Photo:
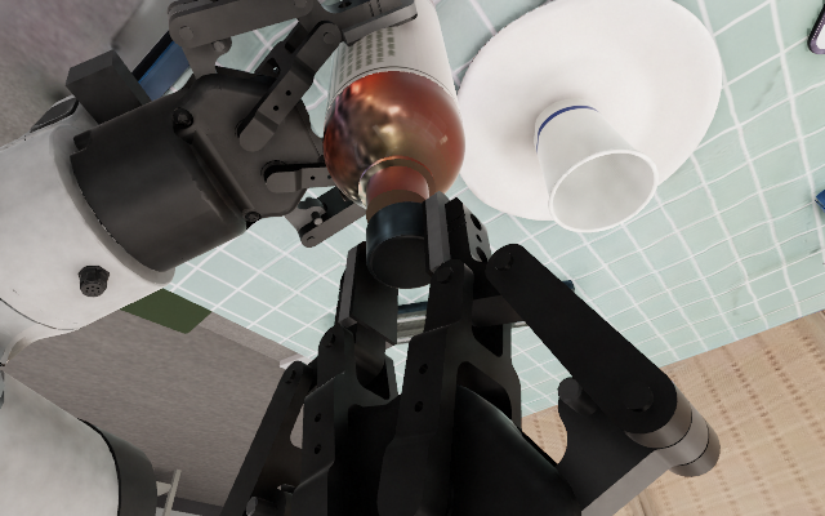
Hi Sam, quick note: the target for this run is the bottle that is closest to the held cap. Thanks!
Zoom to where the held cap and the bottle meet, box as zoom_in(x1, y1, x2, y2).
zoom_in(320, 130, 450, 260)
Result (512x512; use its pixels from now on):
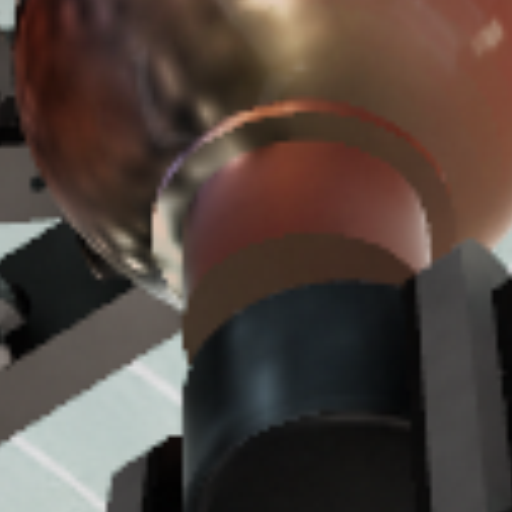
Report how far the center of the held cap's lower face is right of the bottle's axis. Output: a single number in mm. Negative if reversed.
3
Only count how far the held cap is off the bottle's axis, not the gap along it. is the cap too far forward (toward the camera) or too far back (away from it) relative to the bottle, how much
too far back, 3 mm
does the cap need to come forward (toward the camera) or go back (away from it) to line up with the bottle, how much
forward, 3 mm
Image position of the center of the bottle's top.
[310, 333]
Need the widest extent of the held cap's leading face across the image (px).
320 px
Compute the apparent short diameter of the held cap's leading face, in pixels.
228 px
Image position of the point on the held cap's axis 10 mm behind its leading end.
[347, 475]
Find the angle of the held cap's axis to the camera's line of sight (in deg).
45 degrees
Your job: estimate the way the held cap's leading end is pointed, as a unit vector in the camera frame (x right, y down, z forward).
[-0.07, -0.74, 0.67]
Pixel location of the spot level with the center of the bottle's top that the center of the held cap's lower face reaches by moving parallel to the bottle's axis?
[338, 353]
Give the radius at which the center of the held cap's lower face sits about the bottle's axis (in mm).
4 mm
